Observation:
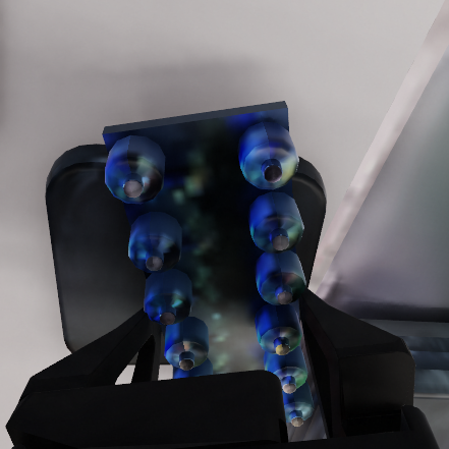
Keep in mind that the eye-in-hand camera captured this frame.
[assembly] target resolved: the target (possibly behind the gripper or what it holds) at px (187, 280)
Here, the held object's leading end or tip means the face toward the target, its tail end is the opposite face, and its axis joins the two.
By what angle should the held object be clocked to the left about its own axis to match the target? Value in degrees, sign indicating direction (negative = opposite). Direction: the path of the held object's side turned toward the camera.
-12
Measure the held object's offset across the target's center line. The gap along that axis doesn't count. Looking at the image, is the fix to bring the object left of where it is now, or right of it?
The fix is to bring it left.
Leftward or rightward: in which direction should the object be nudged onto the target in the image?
Leftward
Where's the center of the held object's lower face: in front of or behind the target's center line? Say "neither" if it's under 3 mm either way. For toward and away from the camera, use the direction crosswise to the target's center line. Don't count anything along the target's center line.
neither
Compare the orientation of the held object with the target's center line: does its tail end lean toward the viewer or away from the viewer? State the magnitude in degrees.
Away, 2°
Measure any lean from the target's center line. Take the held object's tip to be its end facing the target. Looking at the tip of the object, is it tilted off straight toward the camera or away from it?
Toward
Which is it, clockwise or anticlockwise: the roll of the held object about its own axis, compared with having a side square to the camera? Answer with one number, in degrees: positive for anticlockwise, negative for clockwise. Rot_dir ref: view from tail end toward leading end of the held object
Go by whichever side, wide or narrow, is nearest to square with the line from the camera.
3
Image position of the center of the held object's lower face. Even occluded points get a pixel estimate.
[225, 290]
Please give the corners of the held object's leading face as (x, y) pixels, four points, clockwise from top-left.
[104, 126], [284, 100], [302, 393], [188, 410]
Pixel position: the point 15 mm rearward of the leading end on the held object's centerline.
[228, 315]
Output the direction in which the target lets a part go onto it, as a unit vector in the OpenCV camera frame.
[-0.09, -0.55, 0.83]
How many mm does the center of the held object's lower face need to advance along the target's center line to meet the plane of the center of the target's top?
9 mm
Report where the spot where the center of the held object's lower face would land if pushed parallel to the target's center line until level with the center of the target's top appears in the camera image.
[224, 277]
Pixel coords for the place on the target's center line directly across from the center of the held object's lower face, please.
[187, 294]
